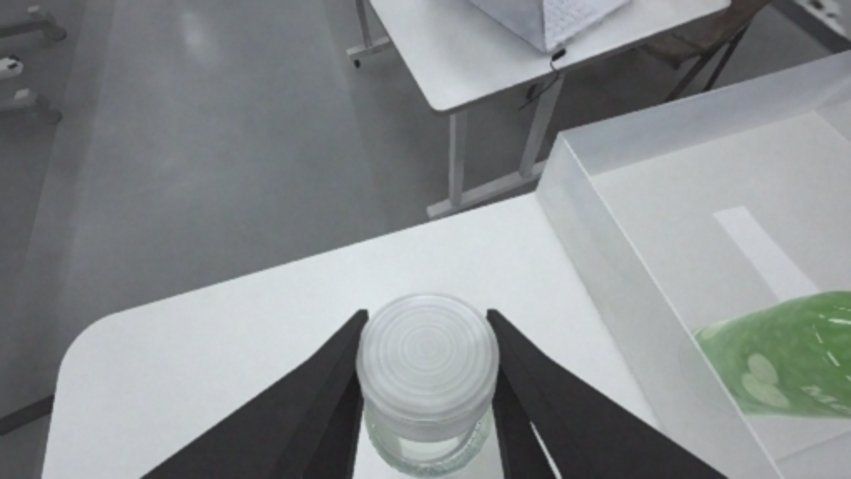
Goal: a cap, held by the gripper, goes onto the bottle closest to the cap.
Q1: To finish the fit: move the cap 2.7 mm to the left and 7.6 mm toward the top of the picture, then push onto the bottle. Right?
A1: No. That move goes the wrong way. Swing the cap's tail end 21° toward the bottom of the picture, pivoting on its leading end. Shift the cap 2.7 mm to the left and 7.6 mm toward the bottom of the picture. Then slide it straight on.

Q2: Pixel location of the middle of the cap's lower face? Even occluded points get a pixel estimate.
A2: [428, 368]

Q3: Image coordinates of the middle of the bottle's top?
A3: [422, 398]

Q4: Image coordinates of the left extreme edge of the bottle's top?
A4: [369, 398]

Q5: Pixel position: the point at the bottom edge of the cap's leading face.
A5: [427, 443]

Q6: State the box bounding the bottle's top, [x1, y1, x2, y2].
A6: [369, 343, 475, 460]

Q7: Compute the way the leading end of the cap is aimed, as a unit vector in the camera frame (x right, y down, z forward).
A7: [0.03, 0.73, 0.68]

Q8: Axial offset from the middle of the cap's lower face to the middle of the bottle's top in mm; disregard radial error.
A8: Can't tell exactly from nearly end-on: roughly 12 to 25 mm. A side view would help.

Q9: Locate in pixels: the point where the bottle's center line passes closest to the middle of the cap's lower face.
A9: [419, 396]

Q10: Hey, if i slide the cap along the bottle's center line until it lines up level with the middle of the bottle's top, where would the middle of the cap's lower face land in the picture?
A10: [430, 373]
